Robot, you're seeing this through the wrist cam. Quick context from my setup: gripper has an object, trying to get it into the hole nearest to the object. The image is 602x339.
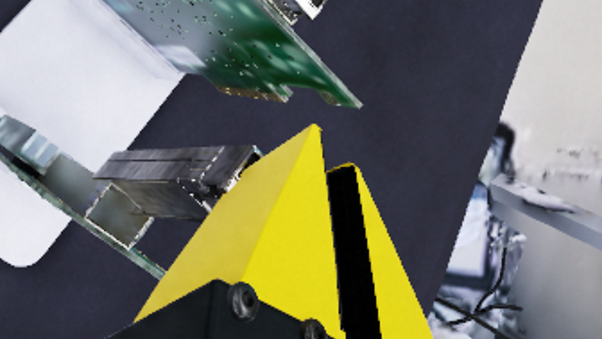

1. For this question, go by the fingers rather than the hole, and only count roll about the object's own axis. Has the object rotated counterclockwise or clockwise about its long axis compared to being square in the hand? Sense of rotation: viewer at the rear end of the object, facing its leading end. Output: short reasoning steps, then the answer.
Across its leading end, its midline runs from (108, 196) to (131, 169)
Square in the fingers, that would run from (112, 198) to (127, 167)
So it's rolled about 15° clockwise
Final answer: Clockwise
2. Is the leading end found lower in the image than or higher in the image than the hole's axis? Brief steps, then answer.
Leading end at (120, 182), hole at (119, 216)
Gap along the axis ≈ 1.3 mm
Pushed straight in, it lands at (118, 181)
Its miss has a component of 34.8 px up in the image
Scale that way ≈ 4.06 px/mm
Offset = 34.8 / 4.06 = 8.6 mm
Final answer: Higher
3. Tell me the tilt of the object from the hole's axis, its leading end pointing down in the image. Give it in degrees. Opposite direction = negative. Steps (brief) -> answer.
Leading end at (120, 182)
30 mm back along its center line: (184, 185)
If it were straight, that would be at (170, 210)
The difference has a component of 22.4 px up in the image
At about 4.85 px/mm, that's 22.4 / 4.85 = 4.6 mm
Its rear end leans asin(4.6 / 30) = 9° that way, so its leading end points down in the image
Final answer: 9
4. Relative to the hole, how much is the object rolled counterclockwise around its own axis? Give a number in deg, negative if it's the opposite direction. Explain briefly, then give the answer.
Across its leading end, its midline runs from (108, 196) to (131, 169)
Matched to the hole, that would run from (110, 197) to (129, 168)
So it's rolled about 8° clockwise
Final answer: -8
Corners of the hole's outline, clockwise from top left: (111, 183), (152, 214), (128, 248), (85, 218)
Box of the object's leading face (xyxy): [89, 150, 148, 215]
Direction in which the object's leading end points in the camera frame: [-0.64, 0.15, 0.75]
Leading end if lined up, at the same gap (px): (121, 217)
